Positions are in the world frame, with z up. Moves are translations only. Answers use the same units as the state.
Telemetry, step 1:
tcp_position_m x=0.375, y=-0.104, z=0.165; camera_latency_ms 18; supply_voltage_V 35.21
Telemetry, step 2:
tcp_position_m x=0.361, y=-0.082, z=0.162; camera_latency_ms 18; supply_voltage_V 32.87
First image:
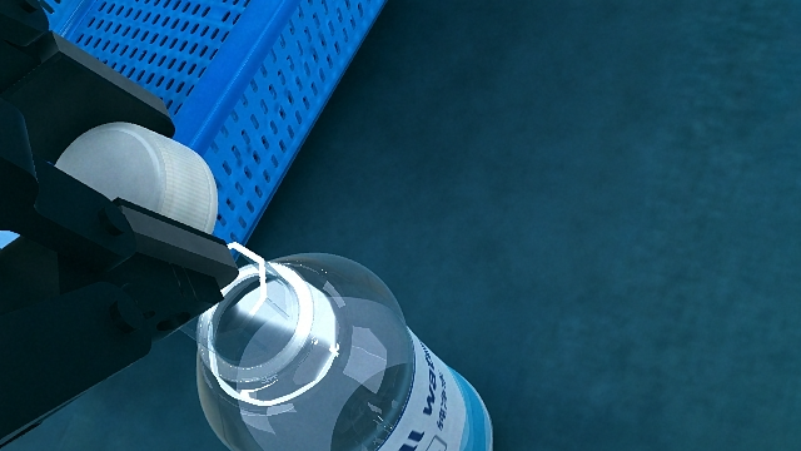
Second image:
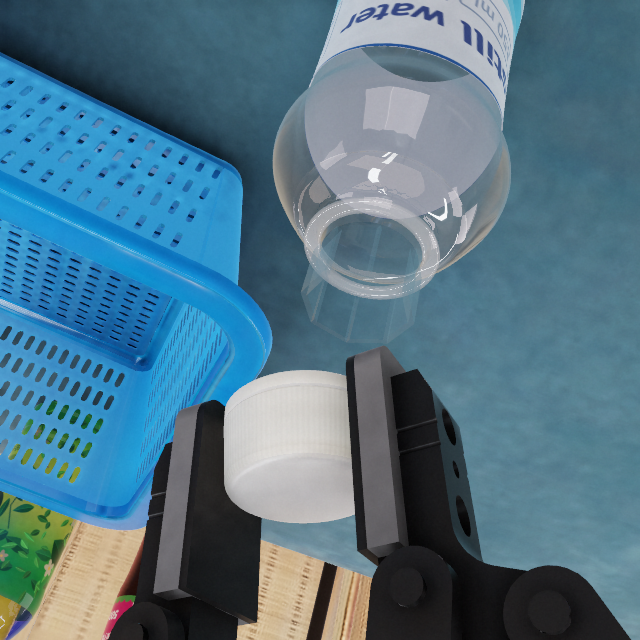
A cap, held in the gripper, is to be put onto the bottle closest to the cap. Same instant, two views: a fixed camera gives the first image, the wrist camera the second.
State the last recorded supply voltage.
32.87 V
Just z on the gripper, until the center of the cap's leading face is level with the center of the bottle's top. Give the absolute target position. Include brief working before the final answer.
Now at x=0.361, y=-0.082, z=0.162
Move by x=0.000, y=0.000, z=-0.028
x: 0.361 + 0.000 = 0.361
y: -0.082 + 0.000 = -0.082
z: 0.162 - 0.028 = 0.134
So: x=0.361, y=-0.082, z=0.134
